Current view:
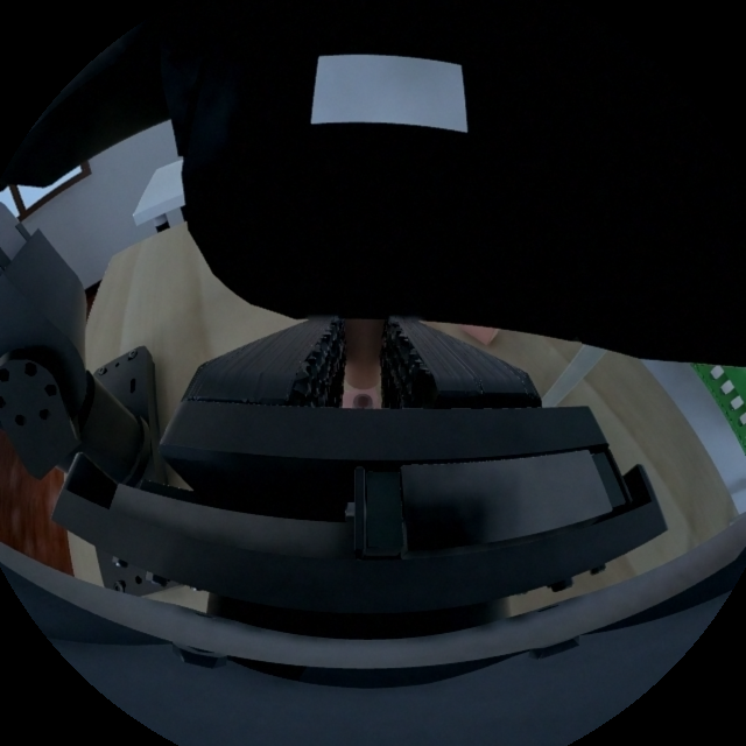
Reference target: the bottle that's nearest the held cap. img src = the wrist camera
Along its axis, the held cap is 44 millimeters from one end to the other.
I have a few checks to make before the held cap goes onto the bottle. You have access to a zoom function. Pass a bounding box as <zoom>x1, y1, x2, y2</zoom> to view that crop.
<zoom>310, 300, 430, 420</zoom>
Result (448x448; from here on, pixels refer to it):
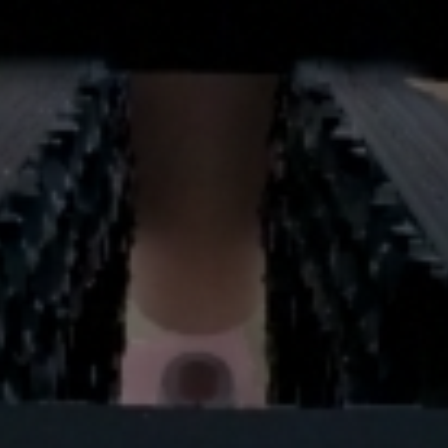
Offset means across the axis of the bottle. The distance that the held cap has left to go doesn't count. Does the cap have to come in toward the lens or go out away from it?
in
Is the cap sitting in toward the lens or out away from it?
out
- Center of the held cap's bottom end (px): (197, 277)
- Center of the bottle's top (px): (197, 381)
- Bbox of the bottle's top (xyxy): [160, 350, 234, 413]
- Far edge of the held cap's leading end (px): (200, 221)
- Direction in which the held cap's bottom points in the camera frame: [-0.04, 0.58, 0.81]
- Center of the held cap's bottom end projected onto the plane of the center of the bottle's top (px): (194, 366)
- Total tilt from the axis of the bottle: 1 deg
